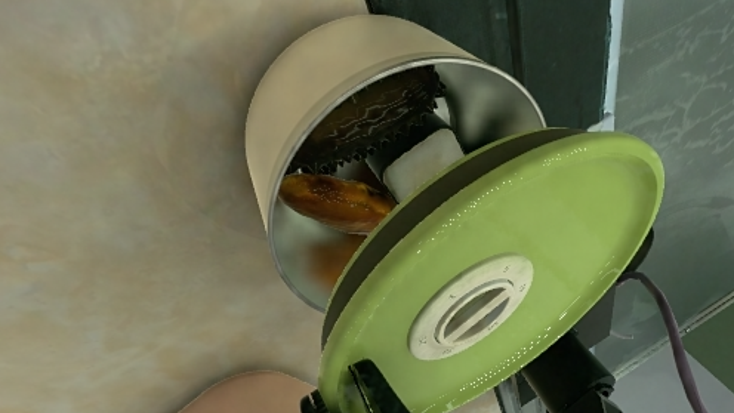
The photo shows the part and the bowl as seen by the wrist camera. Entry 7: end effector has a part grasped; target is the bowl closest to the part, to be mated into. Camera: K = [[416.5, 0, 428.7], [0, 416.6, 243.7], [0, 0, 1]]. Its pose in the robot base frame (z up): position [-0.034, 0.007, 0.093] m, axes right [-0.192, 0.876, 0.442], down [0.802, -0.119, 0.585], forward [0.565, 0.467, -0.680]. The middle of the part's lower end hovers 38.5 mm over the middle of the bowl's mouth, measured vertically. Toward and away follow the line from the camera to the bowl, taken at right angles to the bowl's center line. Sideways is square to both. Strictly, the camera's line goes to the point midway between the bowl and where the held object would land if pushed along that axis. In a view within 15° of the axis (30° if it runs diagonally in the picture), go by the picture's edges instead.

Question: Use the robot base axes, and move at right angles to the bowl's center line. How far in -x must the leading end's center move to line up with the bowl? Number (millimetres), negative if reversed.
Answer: -1

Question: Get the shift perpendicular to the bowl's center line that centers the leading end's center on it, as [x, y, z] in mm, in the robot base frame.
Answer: [0.6, -1.2, 0.0]

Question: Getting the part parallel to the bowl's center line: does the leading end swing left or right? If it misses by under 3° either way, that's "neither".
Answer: neither

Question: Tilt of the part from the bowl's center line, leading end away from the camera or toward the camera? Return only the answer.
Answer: toward

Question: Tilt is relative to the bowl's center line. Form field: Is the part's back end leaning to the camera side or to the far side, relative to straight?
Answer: The back end leans 9° to the far side.

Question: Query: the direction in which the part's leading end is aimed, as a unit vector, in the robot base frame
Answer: [-0.11, -0.11, -0.99]

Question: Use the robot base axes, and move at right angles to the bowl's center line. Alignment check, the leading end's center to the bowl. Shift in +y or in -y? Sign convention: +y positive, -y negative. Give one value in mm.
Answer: -1

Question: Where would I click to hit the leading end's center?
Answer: (480, 277)

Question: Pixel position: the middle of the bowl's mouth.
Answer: (424, 214)

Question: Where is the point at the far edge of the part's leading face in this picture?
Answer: (515, 320)

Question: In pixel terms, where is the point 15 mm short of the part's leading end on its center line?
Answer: (509, 311)

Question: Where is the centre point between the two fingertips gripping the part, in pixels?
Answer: (338, 400)

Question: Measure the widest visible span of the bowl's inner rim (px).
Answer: 299 px

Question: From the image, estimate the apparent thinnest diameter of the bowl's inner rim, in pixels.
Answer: 223 px

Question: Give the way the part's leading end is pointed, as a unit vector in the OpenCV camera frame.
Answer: [-0.51, -0.65, 0.56]

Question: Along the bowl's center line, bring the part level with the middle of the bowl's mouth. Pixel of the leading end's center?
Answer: (427, 213)
